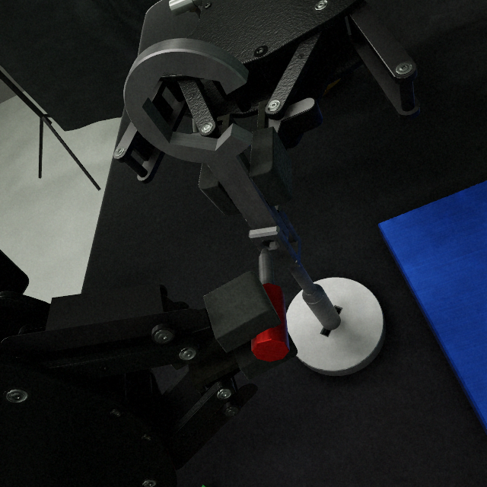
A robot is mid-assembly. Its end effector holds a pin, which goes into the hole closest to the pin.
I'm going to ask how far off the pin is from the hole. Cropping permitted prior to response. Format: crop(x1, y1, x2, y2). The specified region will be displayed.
crop(210, 210, 320, 320)
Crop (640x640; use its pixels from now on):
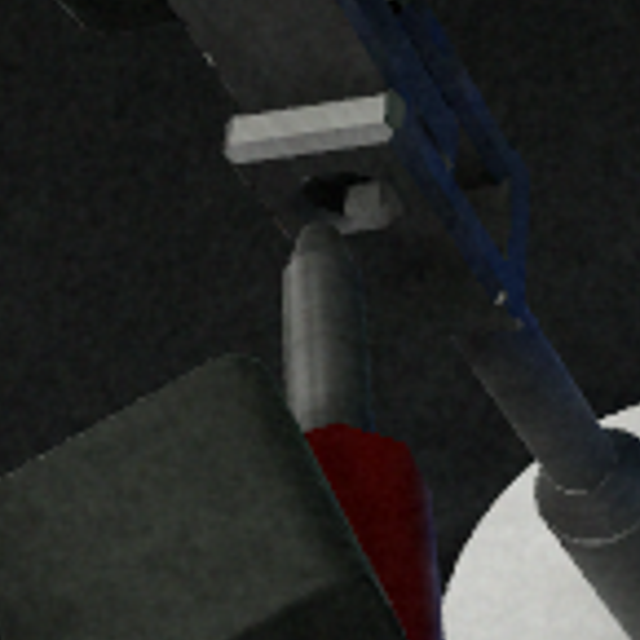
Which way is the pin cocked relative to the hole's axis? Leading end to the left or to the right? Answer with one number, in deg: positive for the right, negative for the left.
-6
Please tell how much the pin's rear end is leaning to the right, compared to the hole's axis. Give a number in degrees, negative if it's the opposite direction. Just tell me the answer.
+6
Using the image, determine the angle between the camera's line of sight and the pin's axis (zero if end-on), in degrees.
41
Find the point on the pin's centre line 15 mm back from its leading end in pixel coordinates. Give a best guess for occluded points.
(328, 402)
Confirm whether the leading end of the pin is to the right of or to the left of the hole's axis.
Left
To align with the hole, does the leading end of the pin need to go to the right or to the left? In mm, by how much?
1.4 mm right
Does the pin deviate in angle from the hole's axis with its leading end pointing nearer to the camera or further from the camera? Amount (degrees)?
20° further
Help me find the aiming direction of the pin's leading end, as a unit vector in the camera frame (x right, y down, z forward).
[0.01, -0.64, 0.77]
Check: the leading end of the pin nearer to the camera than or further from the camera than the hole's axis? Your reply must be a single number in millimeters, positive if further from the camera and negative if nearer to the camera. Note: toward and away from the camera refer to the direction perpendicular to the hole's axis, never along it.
+0.6
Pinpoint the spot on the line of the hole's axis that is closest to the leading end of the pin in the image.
(342, 233)
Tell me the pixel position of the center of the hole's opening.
(345, 201)
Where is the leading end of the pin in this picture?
(319, 235)
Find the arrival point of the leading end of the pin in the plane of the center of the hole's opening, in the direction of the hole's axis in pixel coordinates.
(323, 203)
